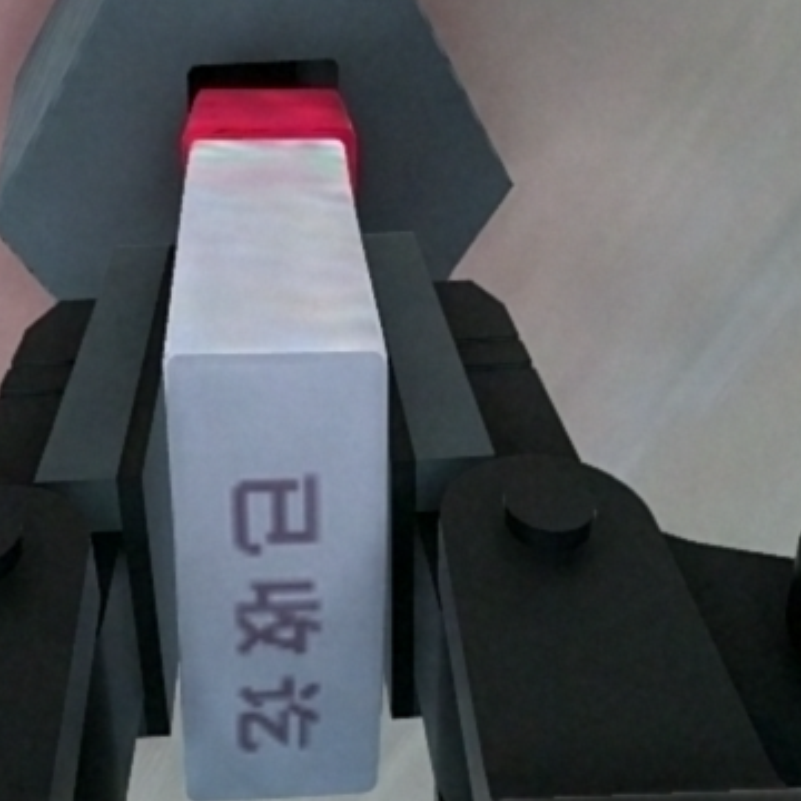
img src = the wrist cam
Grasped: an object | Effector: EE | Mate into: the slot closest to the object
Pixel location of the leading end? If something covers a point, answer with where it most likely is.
(269, 237)
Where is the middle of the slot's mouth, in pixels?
(264, 205)
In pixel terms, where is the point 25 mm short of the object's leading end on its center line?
(271, 321)
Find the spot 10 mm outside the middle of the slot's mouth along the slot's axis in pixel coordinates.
(276, 244)
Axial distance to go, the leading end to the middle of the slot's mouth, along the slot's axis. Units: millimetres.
5 mm
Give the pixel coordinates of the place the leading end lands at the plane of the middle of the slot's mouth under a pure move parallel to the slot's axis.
(263, 218)
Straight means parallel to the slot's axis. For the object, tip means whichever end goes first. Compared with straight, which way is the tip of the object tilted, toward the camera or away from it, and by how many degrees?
Away from the camera, 12°
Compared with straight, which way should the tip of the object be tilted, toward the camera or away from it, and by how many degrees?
Toward the camera, 12°
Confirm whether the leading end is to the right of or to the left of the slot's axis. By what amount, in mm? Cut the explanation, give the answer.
left, 1 mm
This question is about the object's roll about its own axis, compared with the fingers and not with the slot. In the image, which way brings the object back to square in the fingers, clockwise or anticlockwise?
anticlockwise
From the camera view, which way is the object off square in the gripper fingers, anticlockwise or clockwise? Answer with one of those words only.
clockwise
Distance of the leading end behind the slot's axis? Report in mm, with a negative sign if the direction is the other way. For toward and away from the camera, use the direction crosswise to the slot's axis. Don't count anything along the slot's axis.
2
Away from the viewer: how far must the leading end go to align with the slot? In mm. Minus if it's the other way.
-2
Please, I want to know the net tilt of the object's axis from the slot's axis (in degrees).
13 degrees
